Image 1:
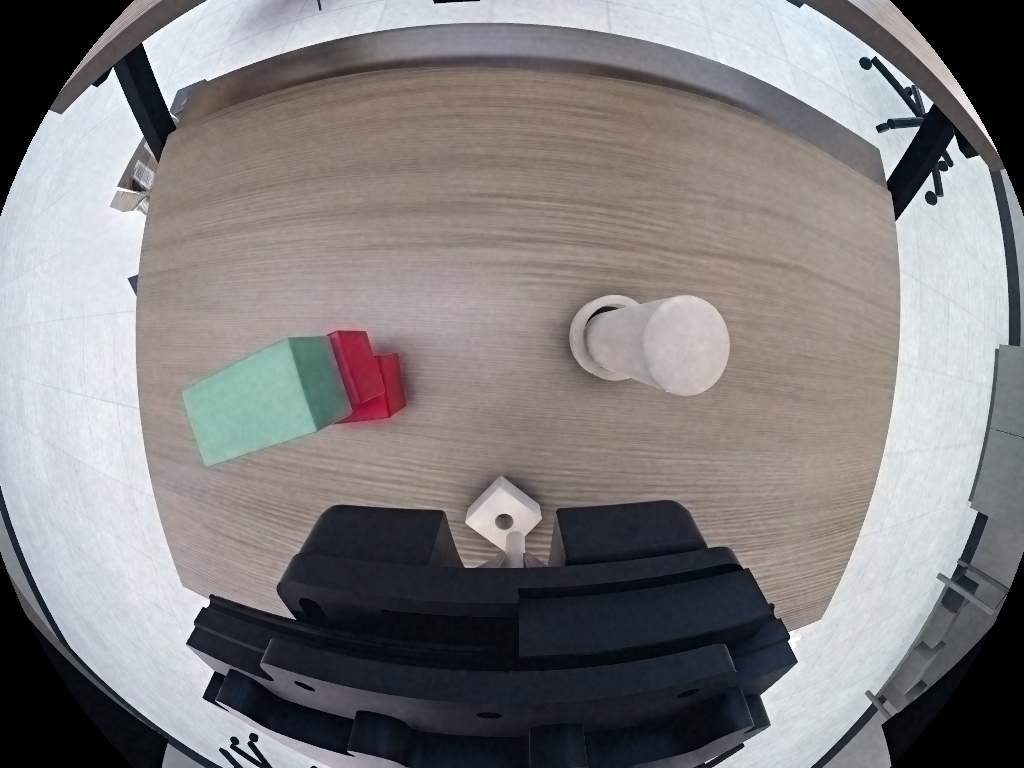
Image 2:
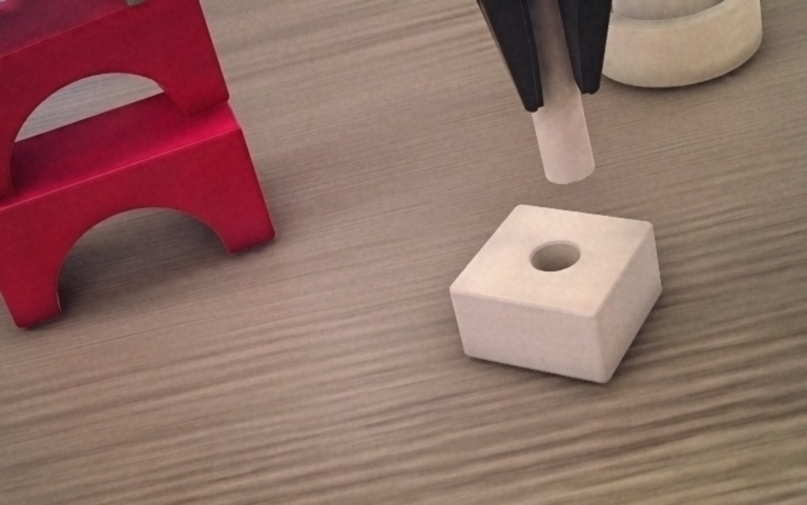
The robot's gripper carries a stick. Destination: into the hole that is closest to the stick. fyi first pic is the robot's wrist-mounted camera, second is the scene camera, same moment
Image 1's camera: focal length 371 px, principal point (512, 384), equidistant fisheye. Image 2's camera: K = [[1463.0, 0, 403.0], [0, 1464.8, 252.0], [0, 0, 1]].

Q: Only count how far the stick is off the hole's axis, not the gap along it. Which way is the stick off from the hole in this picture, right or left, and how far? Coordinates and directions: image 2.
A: Right, 5.5 mm

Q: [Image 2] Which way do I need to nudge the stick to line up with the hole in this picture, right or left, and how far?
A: Left, 5.5 mm

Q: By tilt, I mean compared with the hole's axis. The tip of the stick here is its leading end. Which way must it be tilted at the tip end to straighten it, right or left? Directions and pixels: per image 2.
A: left

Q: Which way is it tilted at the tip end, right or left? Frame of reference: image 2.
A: right

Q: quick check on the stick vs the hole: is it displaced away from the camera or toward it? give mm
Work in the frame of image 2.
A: away from the camera, 0.7 mm

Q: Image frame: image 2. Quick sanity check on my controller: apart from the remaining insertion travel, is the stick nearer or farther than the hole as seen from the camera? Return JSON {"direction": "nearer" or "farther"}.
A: {"direction": "farther"}

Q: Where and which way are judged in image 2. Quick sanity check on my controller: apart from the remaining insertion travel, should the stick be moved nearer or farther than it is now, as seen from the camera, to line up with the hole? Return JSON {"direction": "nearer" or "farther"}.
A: {"direction": "nearer"}

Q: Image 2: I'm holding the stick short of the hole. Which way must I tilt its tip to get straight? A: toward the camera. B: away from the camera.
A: B
